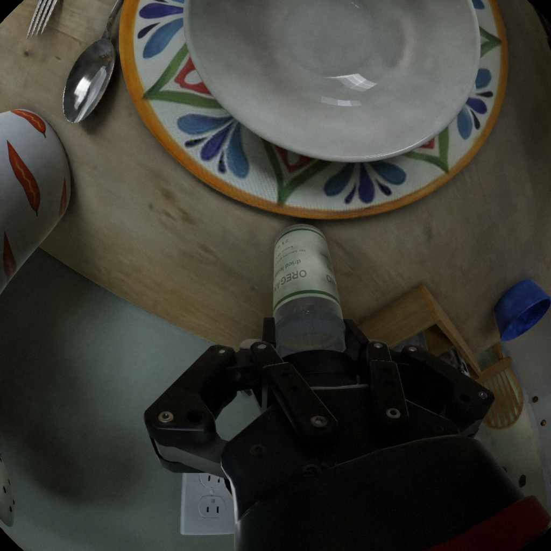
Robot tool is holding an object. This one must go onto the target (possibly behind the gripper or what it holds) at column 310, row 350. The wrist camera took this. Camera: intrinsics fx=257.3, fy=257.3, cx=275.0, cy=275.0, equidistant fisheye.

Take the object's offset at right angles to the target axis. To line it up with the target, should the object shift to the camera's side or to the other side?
the camera's side
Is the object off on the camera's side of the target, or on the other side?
the other side
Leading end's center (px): (312, 370)
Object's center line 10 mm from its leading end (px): (313, 385)
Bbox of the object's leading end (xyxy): [270, 349, 354, 385]
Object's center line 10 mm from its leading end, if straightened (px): (313, 385)
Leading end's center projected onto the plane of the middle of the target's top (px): (311, 353)
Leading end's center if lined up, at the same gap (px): (312, 367)
